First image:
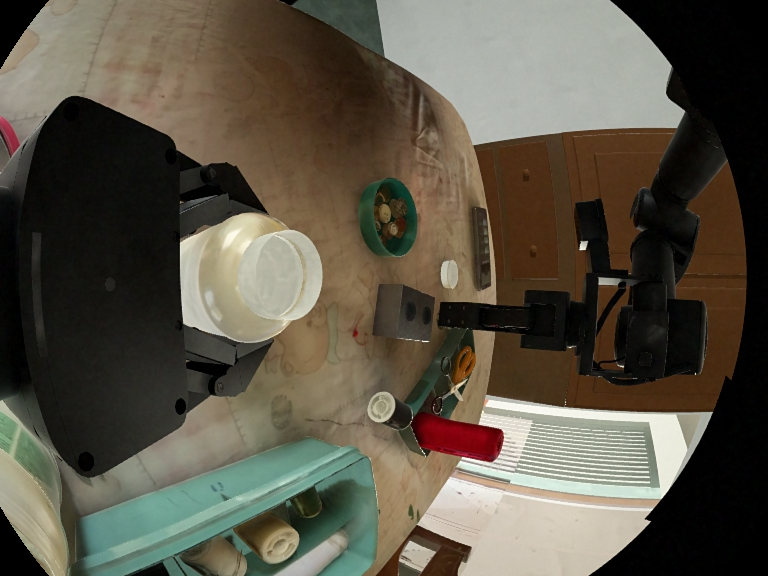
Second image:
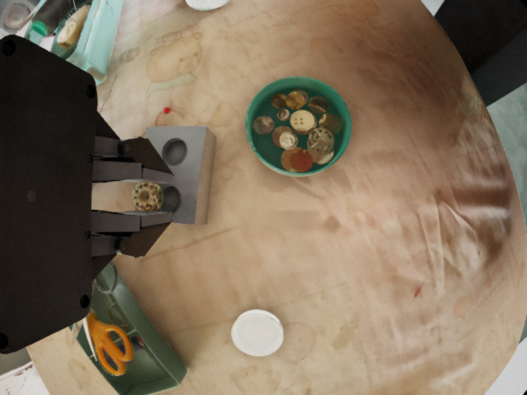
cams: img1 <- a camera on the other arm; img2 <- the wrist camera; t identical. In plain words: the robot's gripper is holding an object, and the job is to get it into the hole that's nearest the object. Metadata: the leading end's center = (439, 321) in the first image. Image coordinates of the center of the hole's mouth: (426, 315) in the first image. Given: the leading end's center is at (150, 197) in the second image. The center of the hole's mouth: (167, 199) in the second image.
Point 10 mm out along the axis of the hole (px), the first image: (434, 316)
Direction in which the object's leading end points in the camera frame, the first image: [-0.85, 0.13, 0.50]
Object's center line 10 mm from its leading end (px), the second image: (145, 197)
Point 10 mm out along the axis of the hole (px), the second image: (161, 198)
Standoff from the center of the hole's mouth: 17.2 mm
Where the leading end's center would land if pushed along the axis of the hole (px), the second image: (161, 199)
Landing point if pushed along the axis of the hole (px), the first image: (426, 320)
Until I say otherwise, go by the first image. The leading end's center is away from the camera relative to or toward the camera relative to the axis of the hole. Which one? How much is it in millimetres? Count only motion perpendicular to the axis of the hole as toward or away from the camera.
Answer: 0.5 mm toward
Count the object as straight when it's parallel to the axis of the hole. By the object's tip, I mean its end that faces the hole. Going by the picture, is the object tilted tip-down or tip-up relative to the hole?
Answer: tip-down
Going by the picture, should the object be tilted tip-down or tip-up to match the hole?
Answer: tip-up
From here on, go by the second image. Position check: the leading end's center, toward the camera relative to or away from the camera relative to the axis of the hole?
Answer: Away
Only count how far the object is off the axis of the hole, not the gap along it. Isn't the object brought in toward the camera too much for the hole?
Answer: No
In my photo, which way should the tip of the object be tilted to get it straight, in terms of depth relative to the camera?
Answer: Toward the camera
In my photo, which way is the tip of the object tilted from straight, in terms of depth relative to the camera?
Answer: Away from the camera
